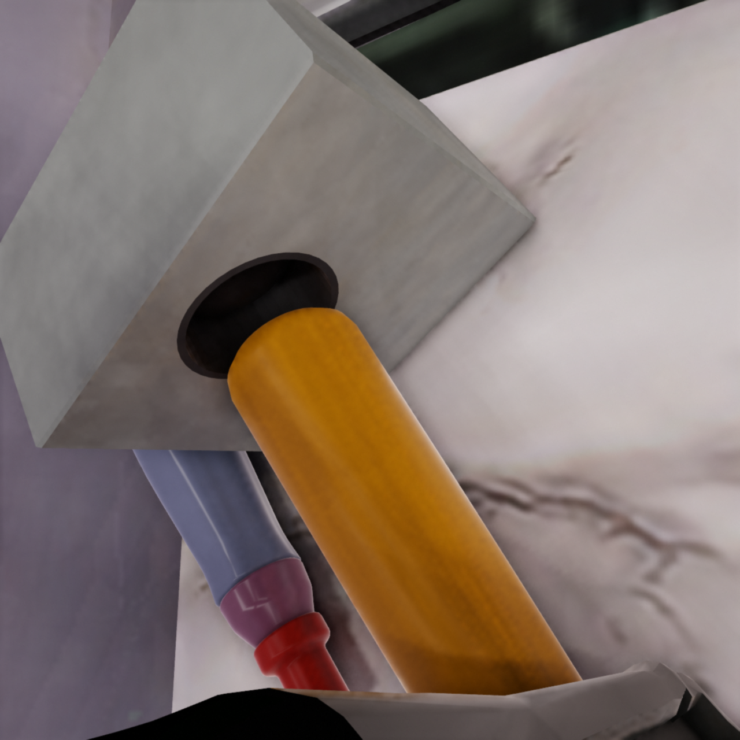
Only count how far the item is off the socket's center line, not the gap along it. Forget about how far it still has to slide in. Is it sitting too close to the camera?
No
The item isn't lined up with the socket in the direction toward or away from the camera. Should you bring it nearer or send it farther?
Nearer
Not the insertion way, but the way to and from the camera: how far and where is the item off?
3.4 mm too far from the camera
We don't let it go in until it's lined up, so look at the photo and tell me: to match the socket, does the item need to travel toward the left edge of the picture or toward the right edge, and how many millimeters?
Toward the left edge, 0.8 mm
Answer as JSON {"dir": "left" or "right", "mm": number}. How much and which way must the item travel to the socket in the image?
{"dir": "left", "mm": 0.8}
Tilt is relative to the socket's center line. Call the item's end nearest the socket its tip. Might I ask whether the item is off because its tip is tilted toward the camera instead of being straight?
Yes
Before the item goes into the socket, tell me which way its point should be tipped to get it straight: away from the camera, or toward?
Away
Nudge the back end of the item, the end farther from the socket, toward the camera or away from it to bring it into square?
Toward the camera
